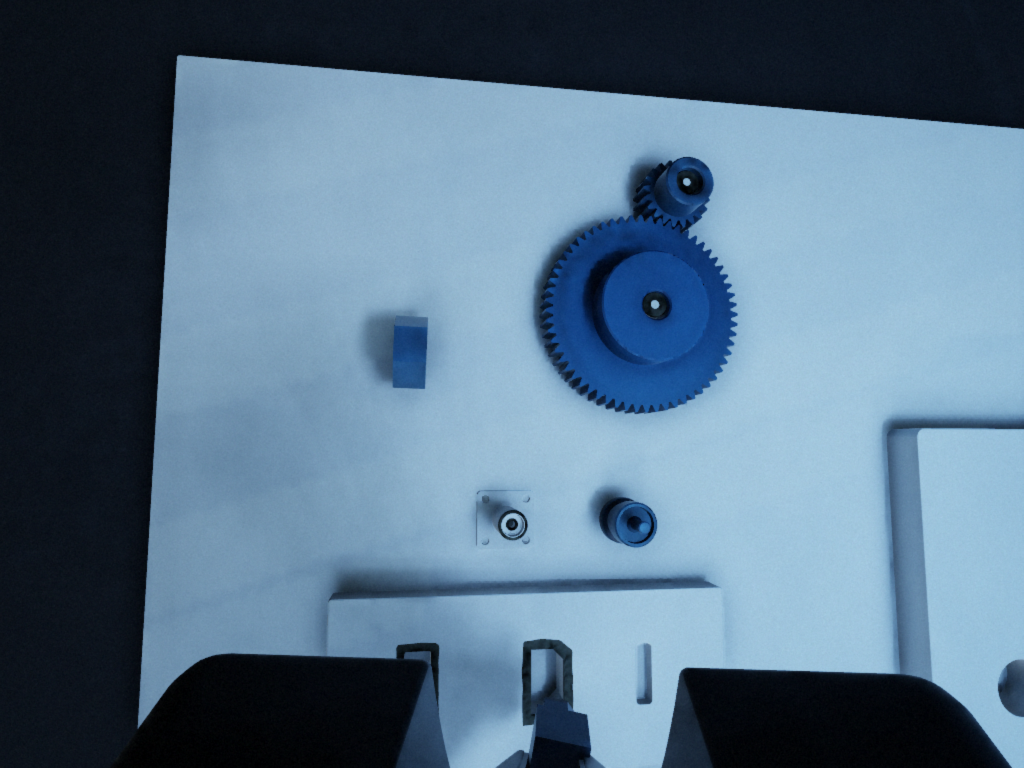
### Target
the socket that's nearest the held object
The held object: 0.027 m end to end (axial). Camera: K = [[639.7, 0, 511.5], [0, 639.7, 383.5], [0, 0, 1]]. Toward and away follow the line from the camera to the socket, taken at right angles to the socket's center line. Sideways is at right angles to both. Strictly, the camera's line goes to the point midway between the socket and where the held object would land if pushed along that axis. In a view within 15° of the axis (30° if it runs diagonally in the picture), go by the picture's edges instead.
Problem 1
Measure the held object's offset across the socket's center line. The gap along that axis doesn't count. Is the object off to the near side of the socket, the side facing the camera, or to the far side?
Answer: far

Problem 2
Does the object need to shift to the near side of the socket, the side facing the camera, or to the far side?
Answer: near

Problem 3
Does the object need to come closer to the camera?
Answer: Yes.

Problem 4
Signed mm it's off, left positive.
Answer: 5 mm

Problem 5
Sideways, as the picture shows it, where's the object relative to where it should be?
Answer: Too far left

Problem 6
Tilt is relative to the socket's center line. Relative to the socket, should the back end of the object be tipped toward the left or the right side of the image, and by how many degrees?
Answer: Toward the right side, 11.6 degrees
